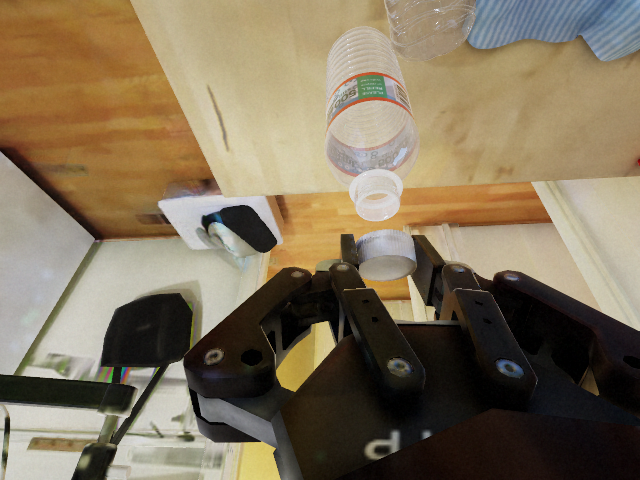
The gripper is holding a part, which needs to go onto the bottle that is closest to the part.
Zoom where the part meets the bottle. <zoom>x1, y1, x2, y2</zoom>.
<zoom>330, 160, 450, 280</zoom>
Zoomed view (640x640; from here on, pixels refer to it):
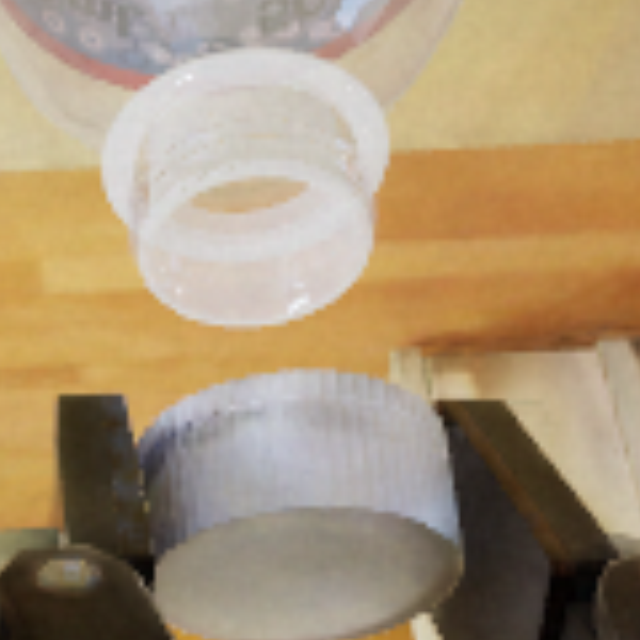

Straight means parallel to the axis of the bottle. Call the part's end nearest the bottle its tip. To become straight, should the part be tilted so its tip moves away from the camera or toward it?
It should be tilted so its tip moves away from the camera.

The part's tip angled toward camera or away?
toward

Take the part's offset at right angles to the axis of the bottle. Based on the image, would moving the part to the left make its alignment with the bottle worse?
No

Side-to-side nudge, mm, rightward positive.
-1 mm
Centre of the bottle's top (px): [254, 252]
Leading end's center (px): [285, 453]
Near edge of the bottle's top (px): [244, 168]
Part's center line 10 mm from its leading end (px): [296, 542]
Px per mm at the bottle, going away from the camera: 6.4
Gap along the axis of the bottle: 27 mm
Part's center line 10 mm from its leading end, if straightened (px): [295, 537]
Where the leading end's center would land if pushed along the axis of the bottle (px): [263, 255]
